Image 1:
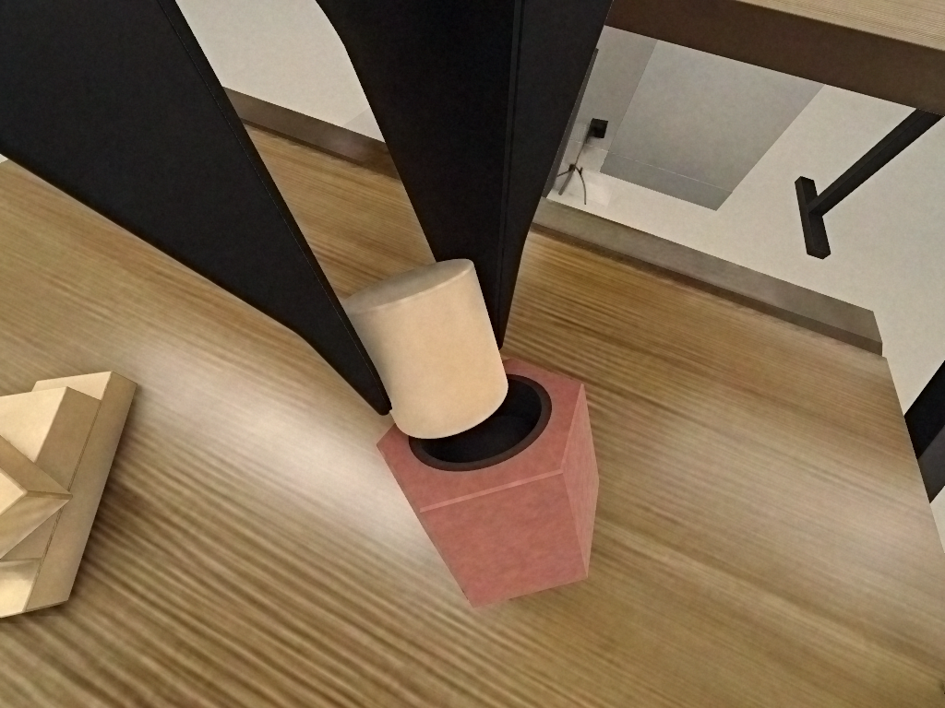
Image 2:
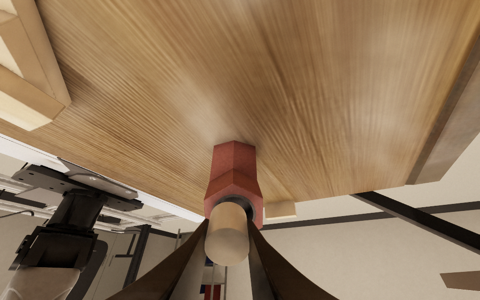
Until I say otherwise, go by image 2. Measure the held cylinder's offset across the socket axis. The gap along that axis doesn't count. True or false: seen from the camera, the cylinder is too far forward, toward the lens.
True

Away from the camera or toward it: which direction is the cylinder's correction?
Away from the camera.

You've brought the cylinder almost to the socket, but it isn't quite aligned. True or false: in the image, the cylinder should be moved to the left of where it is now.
False

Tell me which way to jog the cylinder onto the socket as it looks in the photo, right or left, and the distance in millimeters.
Right, 4.5 millimeters

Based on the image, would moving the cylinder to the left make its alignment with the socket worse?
Yes
